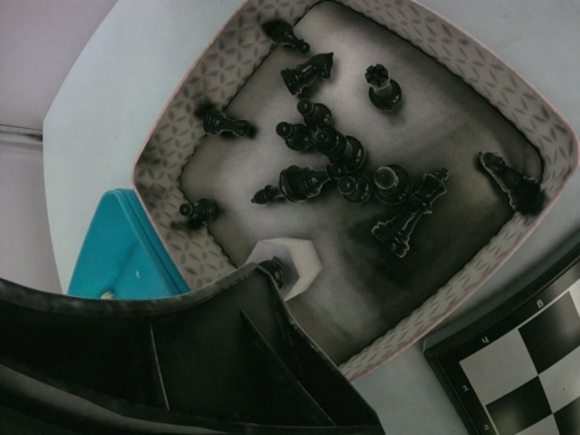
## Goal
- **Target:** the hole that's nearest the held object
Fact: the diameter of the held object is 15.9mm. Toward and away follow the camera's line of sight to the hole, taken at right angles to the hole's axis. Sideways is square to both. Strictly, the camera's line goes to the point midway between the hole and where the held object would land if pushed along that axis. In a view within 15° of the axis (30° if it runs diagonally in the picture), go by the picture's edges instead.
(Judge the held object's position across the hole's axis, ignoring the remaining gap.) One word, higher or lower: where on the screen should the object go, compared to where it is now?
higher
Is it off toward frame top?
No
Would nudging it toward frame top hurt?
No
